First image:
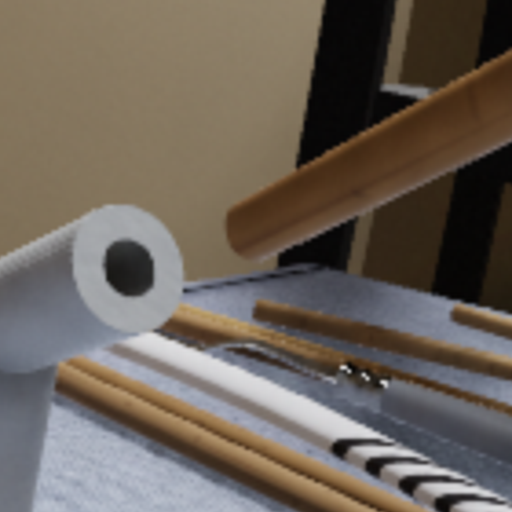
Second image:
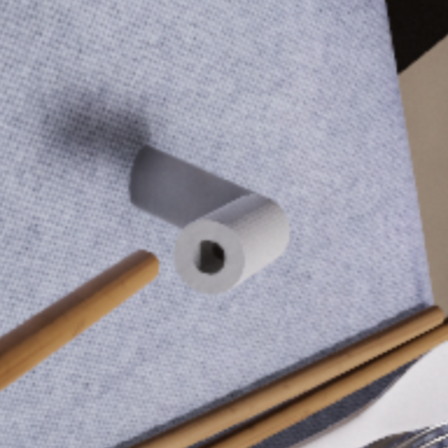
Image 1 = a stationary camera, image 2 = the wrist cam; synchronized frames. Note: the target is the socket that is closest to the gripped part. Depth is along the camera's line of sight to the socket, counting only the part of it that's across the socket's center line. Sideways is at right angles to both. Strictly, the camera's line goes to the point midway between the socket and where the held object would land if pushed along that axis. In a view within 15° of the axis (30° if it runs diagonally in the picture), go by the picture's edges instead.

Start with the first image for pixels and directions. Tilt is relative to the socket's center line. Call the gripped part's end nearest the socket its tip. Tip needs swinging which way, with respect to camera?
Away from the camera.

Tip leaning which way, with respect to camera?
Toward the camera.

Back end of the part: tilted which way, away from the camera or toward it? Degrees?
Away from the camera, 2°

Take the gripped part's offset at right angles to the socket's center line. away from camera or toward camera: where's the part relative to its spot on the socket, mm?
toward camera, 4.7 mm

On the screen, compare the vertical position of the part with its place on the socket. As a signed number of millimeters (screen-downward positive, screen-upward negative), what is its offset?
+1.4 mm

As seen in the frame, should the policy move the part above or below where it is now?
Above

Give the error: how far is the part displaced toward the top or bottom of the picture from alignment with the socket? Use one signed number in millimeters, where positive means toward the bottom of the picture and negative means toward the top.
+1.4 mm

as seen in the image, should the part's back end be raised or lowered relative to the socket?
it should be lowered.
